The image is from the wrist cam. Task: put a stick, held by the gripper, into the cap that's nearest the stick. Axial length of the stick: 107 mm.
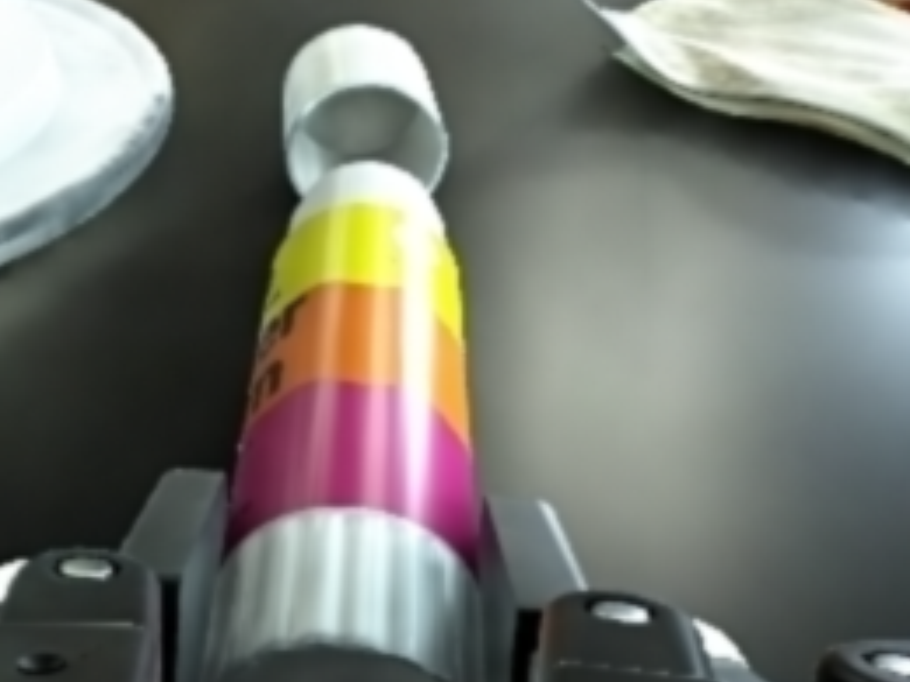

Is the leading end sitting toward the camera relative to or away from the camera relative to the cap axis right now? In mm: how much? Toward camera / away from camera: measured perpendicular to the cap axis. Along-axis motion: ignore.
1.3 mm away

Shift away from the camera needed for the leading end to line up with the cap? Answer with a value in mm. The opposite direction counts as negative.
-1.3

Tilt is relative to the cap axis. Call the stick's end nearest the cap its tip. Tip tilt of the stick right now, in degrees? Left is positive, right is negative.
-6°

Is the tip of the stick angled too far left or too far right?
Too far right

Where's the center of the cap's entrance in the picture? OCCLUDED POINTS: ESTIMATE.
(366, 153)

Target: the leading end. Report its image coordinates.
(367, 223)

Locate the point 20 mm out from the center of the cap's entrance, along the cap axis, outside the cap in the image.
(375, 203)

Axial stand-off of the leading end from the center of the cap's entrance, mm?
24.0 mm

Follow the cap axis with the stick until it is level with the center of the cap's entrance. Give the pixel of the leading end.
(357, 161)

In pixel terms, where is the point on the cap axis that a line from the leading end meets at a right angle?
(377, 214)
